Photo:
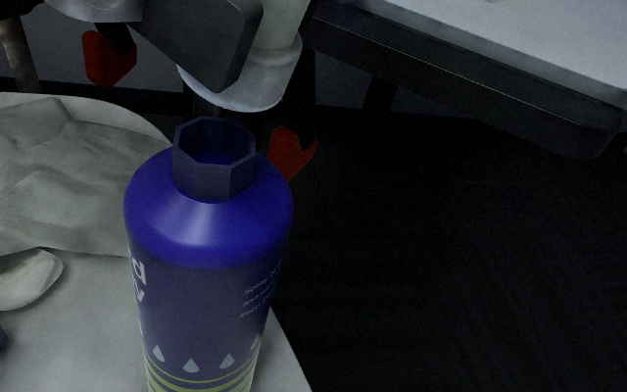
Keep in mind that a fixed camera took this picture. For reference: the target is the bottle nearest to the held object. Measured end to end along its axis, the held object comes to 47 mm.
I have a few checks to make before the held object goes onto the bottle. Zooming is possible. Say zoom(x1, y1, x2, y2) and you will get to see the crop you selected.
zoom(100, 10, 320, 230)
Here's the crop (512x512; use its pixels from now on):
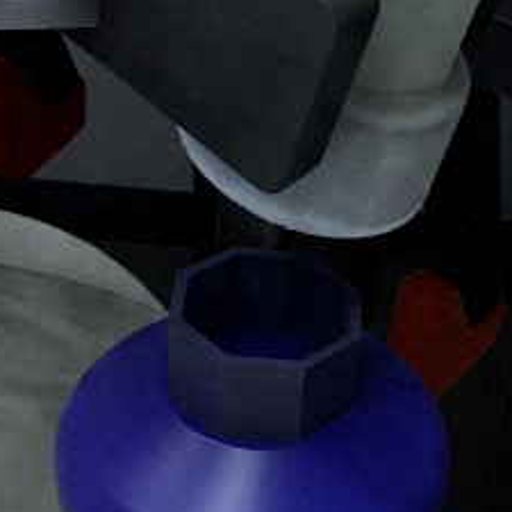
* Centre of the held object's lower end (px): (307, 147)
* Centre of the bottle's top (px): (268, 304)
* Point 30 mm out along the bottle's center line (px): (282, 62)
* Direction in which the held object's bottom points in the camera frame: [-0.40, 0.57, 0.72]
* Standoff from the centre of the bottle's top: 15.9 mm
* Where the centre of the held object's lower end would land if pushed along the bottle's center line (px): (298, 261)

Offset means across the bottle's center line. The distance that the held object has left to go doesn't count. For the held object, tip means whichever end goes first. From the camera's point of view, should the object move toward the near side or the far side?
Toward the near side.

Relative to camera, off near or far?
Far

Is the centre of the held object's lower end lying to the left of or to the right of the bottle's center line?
Right

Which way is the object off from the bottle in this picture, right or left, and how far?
Right, 3.2 mm

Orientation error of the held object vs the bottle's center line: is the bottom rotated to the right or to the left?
Left

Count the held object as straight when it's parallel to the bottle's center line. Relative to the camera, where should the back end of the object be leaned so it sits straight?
Away from the camera

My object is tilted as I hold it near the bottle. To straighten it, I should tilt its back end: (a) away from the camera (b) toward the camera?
a
